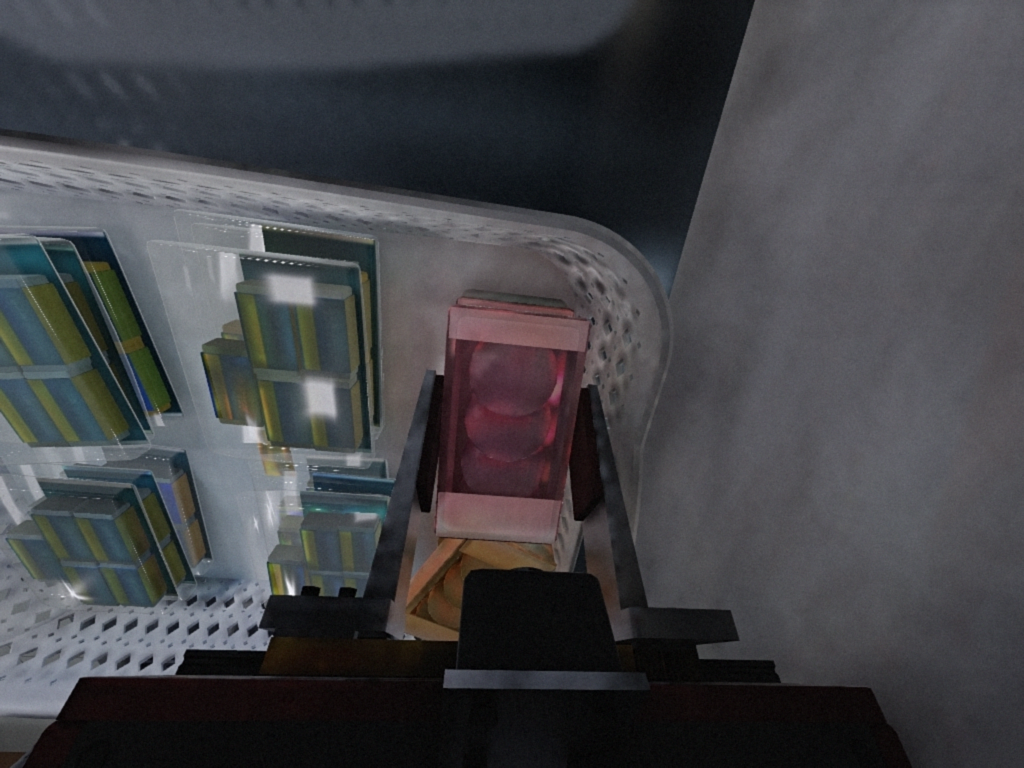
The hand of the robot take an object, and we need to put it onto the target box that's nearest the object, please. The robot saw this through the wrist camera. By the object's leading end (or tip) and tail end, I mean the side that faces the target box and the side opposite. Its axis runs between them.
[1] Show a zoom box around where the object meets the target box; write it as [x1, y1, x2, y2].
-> [360, 240, 690, 570]
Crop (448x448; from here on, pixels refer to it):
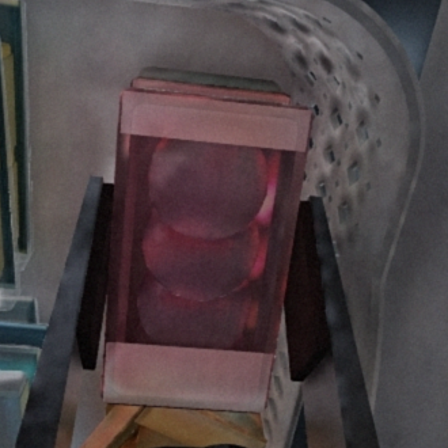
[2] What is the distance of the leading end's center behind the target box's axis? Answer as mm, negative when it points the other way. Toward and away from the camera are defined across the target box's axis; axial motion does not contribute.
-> 0
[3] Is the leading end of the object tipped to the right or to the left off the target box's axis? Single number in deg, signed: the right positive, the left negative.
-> -1
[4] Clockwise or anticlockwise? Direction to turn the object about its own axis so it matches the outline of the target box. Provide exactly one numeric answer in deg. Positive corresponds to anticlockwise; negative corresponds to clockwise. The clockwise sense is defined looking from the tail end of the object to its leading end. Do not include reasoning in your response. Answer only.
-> 0
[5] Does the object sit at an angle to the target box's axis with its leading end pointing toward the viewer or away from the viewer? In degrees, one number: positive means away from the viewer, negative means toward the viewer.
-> 11
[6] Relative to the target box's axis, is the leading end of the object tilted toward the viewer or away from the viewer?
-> Away
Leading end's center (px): (197, 239)
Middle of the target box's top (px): (196, 218)
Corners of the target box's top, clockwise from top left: (129, 75), (295, 93), (248, 330), (116, 319)
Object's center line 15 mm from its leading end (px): (199, 257)
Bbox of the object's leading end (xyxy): [112, 86, 293, 369]
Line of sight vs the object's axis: 20°
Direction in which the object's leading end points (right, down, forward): [-0.04, -0.25, 0.97]
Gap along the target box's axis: 14 mm
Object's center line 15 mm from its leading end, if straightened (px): (198, 266)
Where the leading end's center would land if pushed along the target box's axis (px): (197, 218)
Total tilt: 11°
